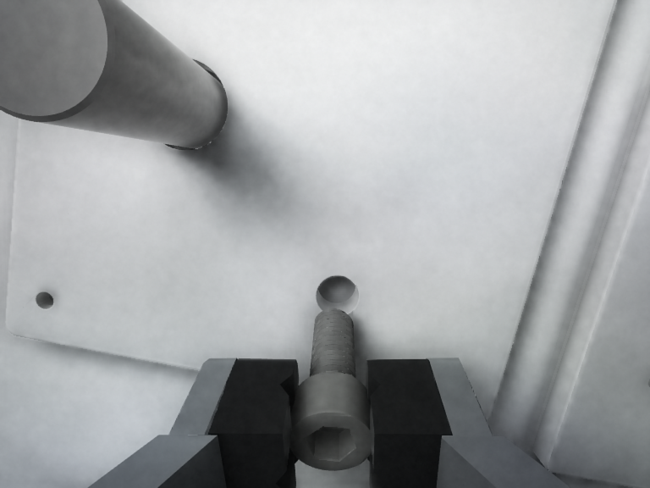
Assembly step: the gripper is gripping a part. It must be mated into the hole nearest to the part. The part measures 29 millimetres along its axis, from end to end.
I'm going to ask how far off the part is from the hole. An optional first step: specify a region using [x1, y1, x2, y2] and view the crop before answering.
[220, 228, 480, 488]
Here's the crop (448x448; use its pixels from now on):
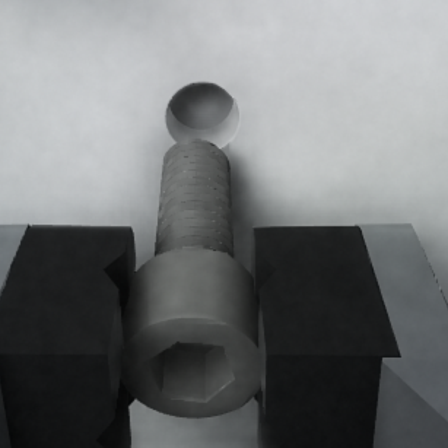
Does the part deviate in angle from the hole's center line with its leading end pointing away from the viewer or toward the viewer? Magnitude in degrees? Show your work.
If it were straight, the part would be seen about 21° from end-on
It's seen about 37° from end-on
Its tail end leans 37 - 21 = 16° away from the viewer, so its leading end points toward the viewer
Answer: toward, 16°
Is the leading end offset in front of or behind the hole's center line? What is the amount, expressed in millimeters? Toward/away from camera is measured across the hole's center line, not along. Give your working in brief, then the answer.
Leading end at (196, 165), hole at (202, 118)
Gap along the axis ≈ 2.5 mm
Pushed straight in, it lands at (196, 157)
Its miss has a component of 38.9 px away from the viewer
Scale that way ≈ 7.71 px/mm
Offset = 38.9 / 7.71 = 5.0 mm
Answer: behind, 5.0 mm
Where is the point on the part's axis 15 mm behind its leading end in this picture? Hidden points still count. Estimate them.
(194, 255)
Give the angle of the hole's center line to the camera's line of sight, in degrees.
18°
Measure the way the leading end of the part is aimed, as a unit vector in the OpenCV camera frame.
[0.04, -0.44, 0.90]
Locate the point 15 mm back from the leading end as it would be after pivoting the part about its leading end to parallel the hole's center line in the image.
(198, 220)
